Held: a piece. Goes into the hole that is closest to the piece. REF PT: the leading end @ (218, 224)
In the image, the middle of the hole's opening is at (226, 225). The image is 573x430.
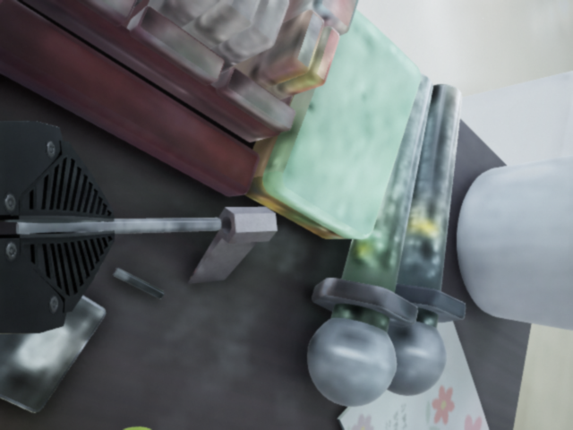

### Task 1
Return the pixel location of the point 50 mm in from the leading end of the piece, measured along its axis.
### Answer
(120, 226)
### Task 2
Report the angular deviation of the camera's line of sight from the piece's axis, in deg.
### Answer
58°
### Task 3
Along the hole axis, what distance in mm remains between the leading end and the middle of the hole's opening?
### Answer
2.6 mm
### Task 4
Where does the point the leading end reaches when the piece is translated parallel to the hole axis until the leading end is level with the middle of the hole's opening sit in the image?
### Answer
(223, 223)
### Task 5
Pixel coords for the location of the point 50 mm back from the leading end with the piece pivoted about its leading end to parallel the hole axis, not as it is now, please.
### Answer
(119, 227)
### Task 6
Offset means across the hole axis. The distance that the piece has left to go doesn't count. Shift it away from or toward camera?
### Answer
Toward
